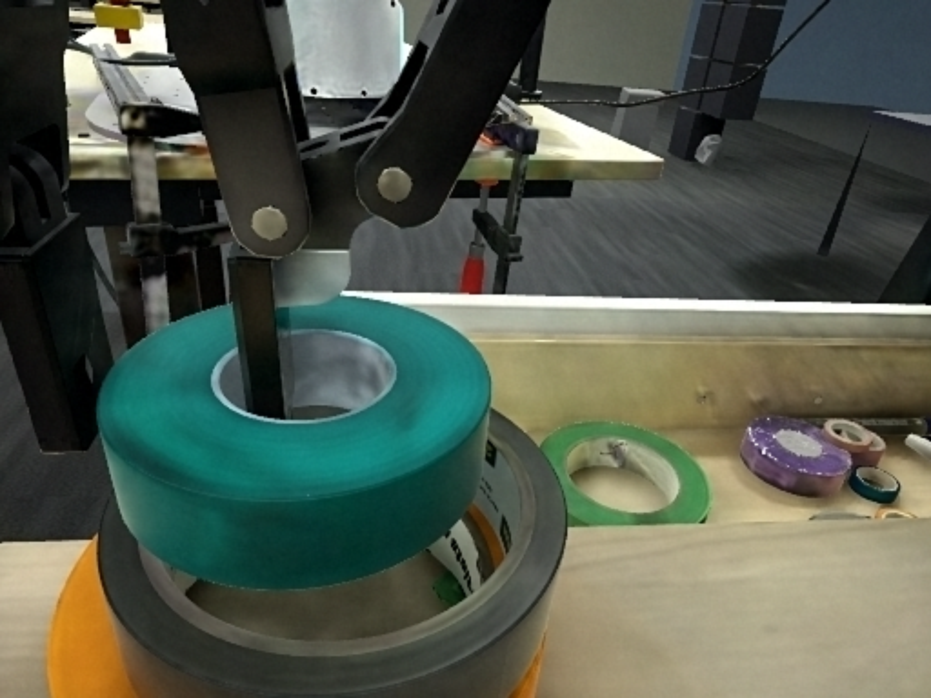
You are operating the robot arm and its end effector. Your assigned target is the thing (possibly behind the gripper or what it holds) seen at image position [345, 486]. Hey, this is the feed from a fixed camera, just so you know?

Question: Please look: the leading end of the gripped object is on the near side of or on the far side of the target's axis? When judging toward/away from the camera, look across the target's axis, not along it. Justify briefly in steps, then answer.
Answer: Leading end at [311, 450], target at [345, 486]
Gap along the axis ≈ 7.8 mm
Pushed straight in, it lands at [312, 479]
Its miss has a component of 9.4 px to the far side
Scale that way ≈ 3.1 px/mm
Offset = 9.4 / 3.1 = 3.0 mm
Answer: Far side
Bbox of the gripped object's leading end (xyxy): [117, 362, 483, 591]
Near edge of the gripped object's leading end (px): [309, 591]
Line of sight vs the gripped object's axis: 52°
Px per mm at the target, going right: 4.7
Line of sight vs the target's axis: 49°
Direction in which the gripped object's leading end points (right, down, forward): [-0.07, 0.87, 0.49]
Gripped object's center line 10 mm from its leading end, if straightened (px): [309, 411]
